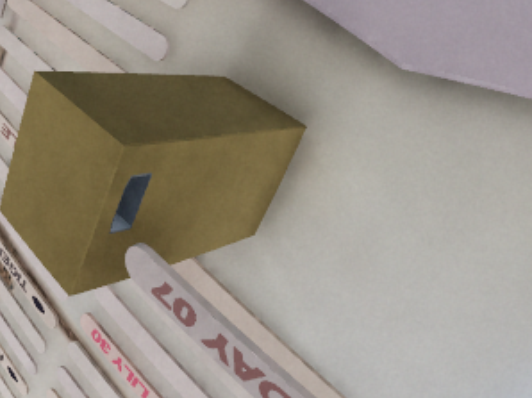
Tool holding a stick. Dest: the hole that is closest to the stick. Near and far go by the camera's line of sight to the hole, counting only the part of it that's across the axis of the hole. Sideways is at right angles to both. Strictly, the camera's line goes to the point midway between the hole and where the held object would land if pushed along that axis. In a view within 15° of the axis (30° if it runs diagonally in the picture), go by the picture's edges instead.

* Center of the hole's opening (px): (129, 204)
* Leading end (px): (128, 251)
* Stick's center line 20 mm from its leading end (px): (195, 316)
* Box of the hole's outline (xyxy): [108, 174, 151, 232]
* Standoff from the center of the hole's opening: 7.2 mm
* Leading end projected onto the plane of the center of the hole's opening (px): (108, 231)
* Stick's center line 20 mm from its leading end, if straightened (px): (194, 315)
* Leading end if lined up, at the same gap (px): (151, 223)
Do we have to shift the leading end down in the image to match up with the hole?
No
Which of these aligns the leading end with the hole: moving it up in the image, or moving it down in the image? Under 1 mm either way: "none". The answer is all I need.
Up
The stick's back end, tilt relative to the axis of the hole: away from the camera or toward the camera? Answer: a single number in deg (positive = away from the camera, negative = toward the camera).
+3
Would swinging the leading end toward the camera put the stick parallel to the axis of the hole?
No
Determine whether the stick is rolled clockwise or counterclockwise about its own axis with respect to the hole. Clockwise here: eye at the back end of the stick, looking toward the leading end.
Counterclockwise
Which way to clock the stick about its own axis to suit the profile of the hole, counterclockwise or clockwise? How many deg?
12° clockwise
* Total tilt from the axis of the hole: 3°
